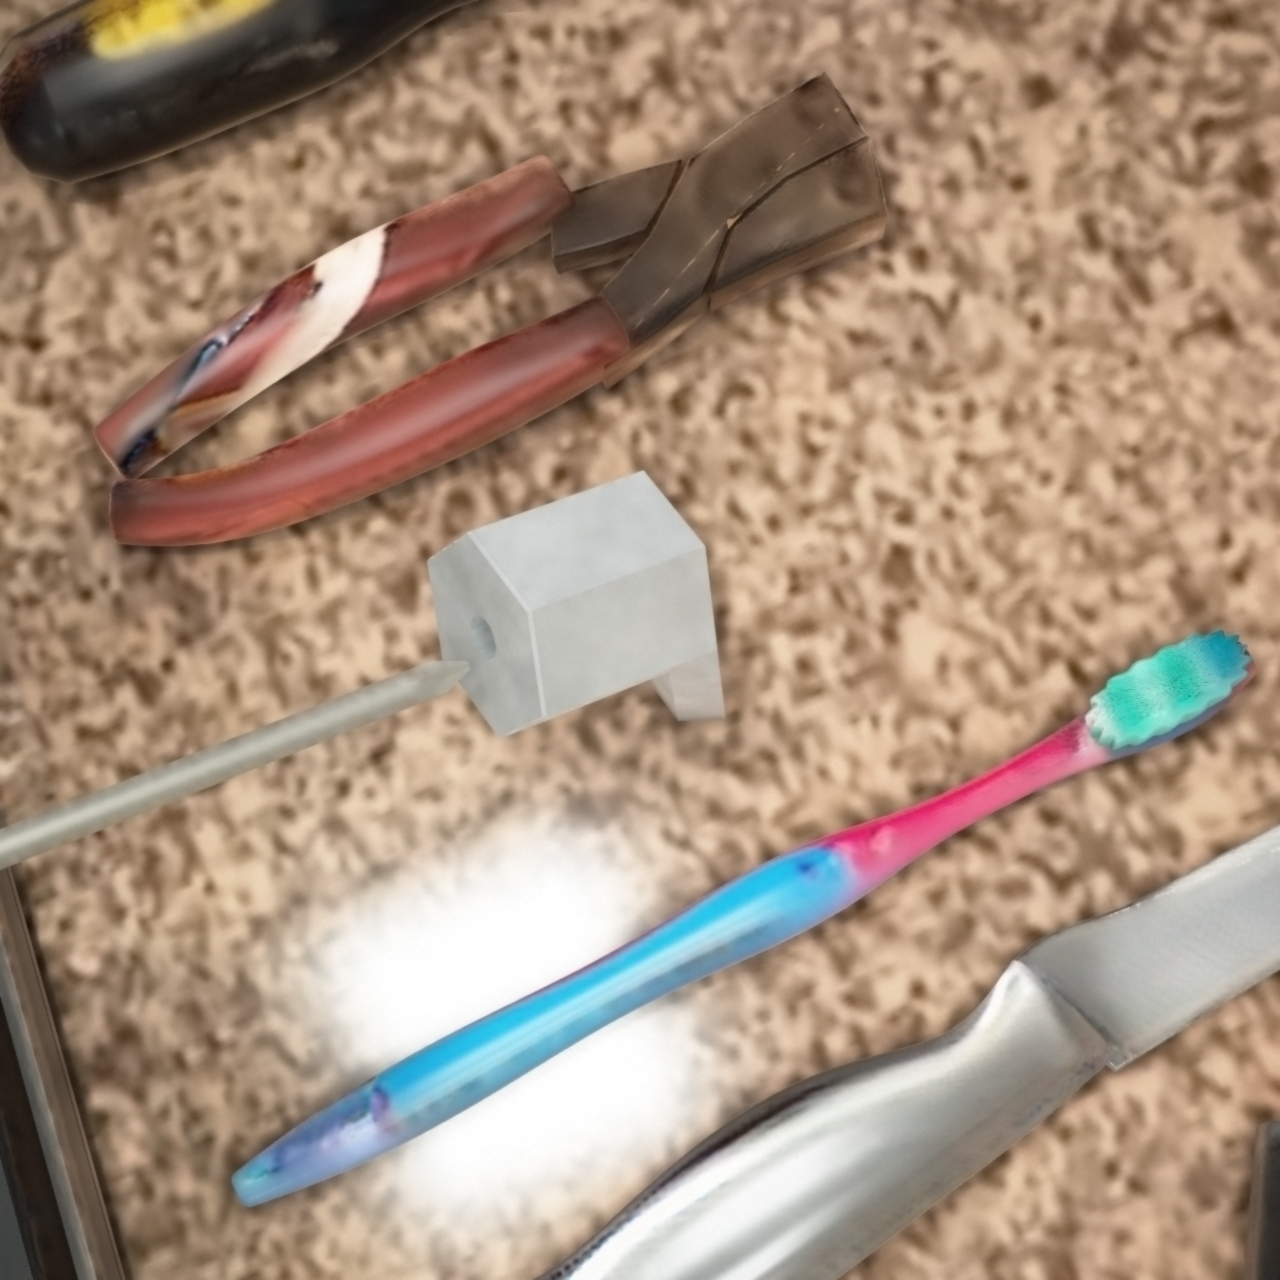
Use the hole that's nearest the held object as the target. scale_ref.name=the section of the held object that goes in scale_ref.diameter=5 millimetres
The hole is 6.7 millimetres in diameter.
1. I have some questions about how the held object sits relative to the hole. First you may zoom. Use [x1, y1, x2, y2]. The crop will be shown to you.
[270, 490, 570, 790]
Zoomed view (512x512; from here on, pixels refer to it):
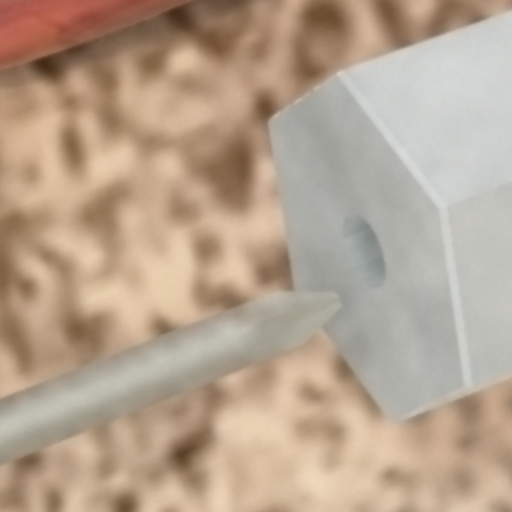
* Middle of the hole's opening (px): (364, 251)
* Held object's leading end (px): (338, 298)
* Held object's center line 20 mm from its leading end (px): (118, 386)
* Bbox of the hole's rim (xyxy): [343, 213, 385, 288]
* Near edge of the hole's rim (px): (380, 245)
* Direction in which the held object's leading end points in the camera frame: [0.86, -0.35, 0.37]
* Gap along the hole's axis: 4.8 mm
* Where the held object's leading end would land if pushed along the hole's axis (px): (387, 280)
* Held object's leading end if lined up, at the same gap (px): (315, 269)

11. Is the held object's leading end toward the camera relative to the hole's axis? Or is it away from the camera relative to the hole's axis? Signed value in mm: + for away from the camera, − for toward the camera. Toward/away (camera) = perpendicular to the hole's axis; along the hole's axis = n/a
-2.2

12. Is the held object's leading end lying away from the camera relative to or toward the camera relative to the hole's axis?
Toward

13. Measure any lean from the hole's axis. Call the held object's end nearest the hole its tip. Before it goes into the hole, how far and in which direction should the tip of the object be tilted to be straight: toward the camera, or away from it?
7° away from the camera

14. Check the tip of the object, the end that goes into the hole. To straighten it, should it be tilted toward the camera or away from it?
Away from it

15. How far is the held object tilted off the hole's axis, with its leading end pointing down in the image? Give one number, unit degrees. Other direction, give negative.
-1
